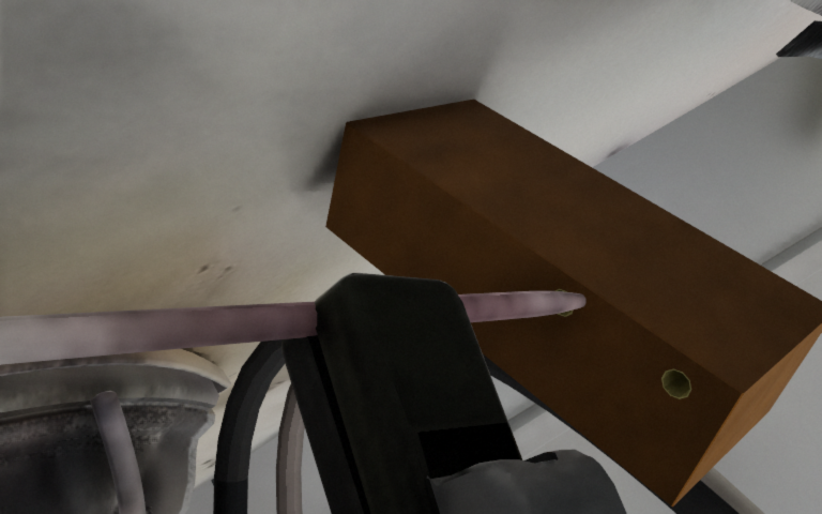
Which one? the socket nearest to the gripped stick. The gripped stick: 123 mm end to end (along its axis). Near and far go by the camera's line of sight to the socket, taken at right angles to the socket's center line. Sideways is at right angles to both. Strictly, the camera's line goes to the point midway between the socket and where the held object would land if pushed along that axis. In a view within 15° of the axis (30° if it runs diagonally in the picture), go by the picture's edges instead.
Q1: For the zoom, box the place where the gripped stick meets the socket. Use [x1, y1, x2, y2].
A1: [470, 240, 660, 430]
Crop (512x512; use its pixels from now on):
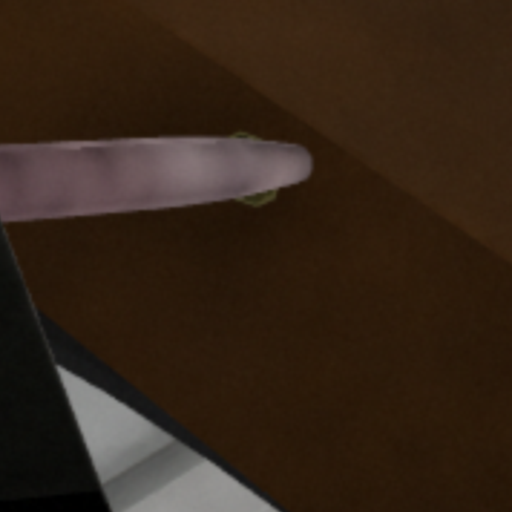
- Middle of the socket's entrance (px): (248, 169)
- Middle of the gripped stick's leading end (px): (296, 163)
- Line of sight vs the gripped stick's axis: 32°
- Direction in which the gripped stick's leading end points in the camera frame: [0.70, 0.00, 0.71]
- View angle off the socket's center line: 39°
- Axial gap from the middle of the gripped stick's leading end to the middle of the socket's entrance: 3.6 mm
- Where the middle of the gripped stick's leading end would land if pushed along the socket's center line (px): (324, 148)
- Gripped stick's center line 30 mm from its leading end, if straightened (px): (10, 313)
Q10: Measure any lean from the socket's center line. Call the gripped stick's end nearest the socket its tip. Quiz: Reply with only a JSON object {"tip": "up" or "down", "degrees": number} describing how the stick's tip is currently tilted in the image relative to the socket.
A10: {"tip": "down", "degrees": 13}
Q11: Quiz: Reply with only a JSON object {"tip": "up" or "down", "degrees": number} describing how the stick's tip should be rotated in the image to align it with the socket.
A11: {"tip": "up", "degrees": 13}
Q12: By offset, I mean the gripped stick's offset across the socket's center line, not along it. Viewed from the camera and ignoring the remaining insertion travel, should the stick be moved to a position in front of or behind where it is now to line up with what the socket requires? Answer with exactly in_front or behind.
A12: behind
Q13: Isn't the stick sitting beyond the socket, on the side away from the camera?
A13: No
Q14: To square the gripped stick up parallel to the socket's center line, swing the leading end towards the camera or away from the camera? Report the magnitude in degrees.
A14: Towards, 8°
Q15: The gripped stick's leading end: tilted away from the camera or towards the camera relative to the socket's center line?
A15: Away
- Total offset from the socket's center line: 6.9 mm
